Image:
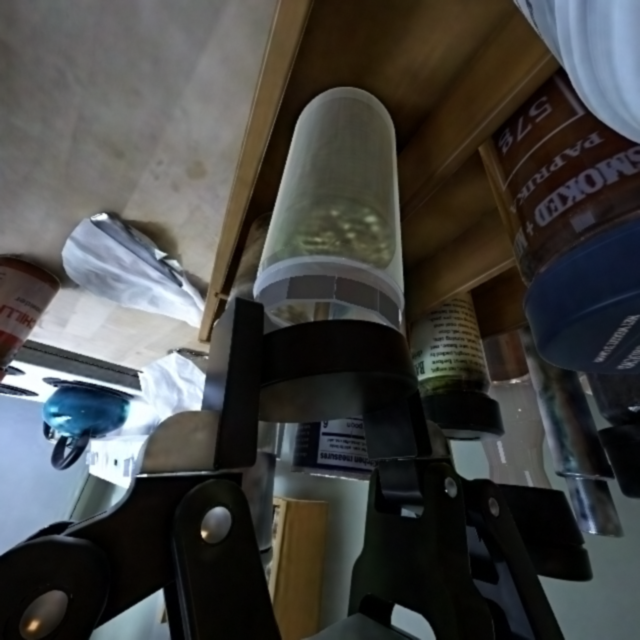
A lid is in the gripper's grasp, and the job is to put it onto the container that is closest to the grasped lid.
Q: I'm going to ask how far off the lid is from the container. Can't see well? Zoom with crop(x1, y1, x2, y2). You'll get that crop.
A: crop(150, 220, 420, 490)
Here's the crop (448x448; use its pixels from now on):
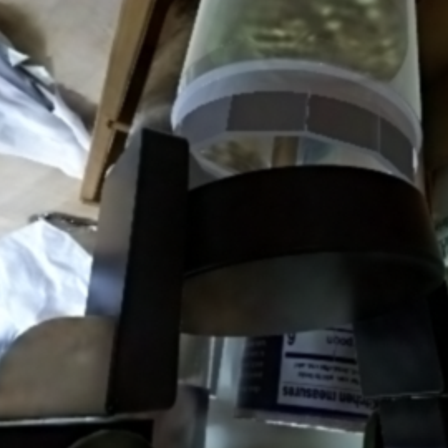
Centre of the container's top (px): (288, 197)
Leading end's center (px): (285, 235)
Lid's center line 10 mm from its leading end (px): (292, 289)
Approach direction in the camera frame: [0.10, -0.87, 0.48]
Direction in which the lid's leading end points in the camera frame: [-0.11, -0.85, 0.51]
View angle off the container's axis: 65°
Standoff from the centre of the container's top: 6 mm
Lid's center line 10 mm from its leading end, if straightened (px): (280, 290)
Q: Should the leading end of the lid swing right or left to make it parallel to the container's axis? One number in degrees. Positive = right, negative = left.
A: 12
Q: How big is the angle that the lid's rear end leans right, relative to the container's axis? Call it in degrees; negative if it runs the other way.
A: 12
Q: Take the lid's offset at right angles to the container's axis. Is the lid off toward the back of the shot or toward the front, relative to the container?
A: Toward the back
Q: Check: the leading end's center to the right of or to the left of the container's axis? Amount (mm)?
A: 0 mm
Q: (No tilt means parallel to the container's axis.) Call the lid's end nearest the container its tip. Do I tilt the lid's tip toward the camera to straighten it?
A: Yes.
